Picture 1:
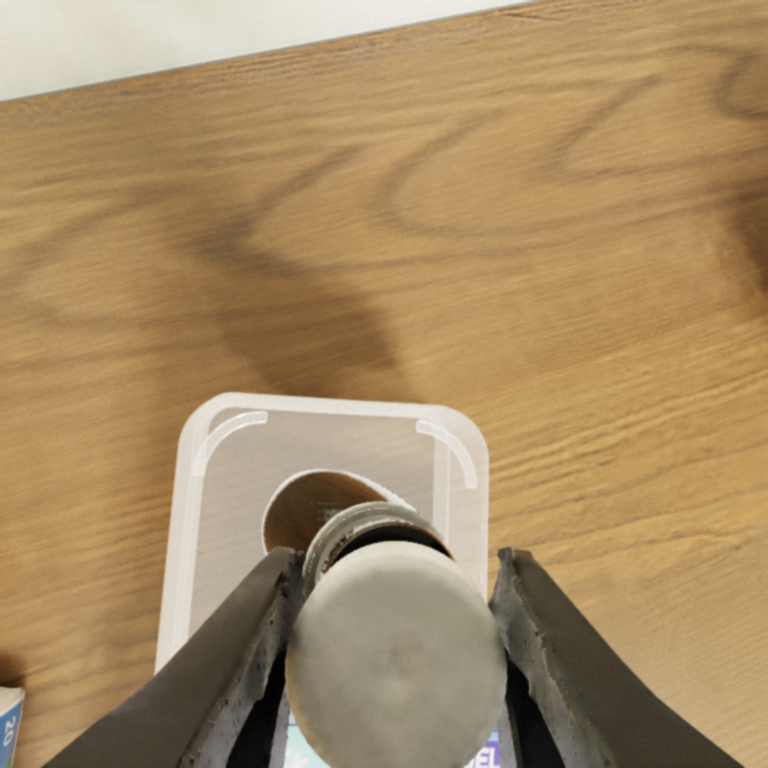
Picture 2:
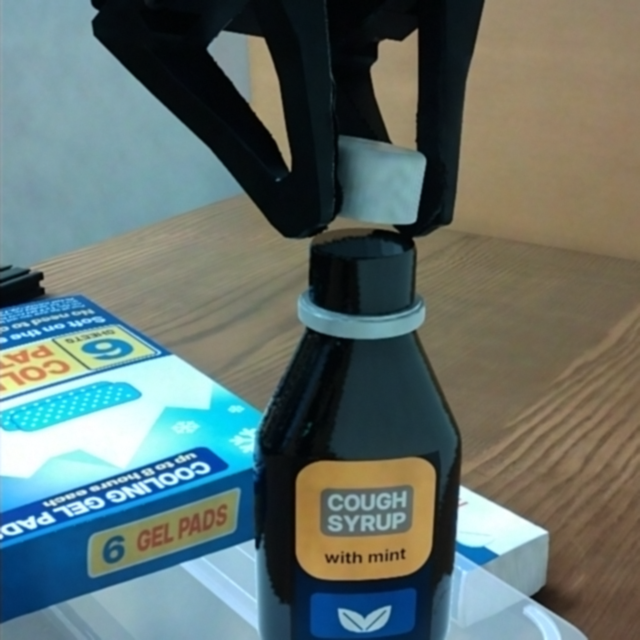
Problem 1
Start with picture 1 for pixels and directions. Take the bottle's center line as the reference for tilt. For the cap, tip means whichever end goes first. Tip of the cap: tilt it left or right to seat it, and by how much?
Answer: Left by 10.8°
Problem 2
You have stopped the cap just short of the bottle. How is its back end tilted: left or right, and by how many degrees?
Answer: Left, 10.8°
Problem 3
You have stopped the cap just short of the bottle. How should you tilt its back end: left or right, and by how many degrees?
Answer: Right, 10.8°
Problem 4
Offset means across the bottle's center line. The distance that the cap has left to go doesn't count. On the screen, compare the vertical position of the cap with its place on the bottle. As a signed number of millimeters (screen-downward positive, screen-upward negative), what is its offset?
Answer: +5.1 mm
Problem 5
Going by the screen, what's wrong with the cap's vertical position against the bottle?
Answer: It's low
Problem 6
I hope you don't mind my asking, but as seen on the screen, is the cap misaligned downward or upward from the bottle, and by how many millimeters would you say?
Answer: Downward, 5.1 mm
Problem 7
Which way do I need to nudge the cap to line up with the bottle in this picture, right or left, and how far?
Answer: Right, 0.6 mm
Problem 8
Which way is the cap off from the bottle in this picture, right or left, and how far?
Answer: Left, 0.6 mm
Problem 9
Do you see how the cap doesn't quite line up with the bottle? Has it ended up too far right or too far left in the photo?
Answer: It's ended up too far left.
